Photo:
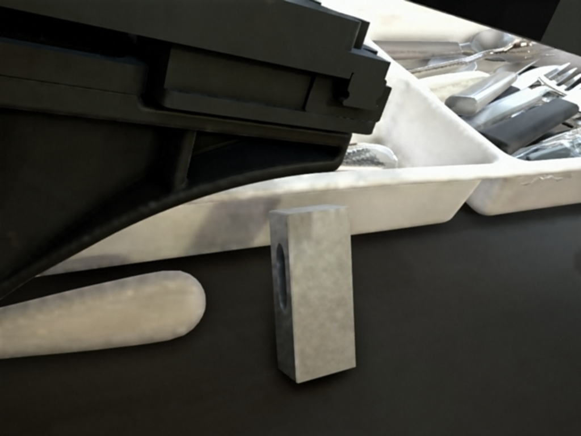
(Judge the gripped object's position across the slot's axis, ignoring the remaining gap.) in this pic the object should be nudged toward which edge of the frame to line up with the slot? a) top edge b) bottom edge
a
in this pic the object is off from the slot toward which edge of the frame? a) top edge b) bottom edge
b
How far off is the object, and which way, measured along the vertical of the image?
2.3 mm toward the bottom
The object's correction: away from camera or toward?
Toward the camera.
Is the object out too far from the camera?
Yes
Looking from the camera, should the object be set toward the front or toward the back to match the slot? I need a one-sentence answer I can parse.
It should be set toward the front.
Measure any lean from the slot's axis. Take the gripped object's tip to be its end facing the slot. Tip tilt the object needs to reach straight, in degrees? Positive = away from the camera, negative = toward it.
-2°
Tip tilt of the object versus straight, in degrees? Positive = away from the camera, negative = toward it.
+2°
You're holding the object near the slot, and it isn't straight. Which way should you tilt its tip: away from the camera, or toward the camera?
toward
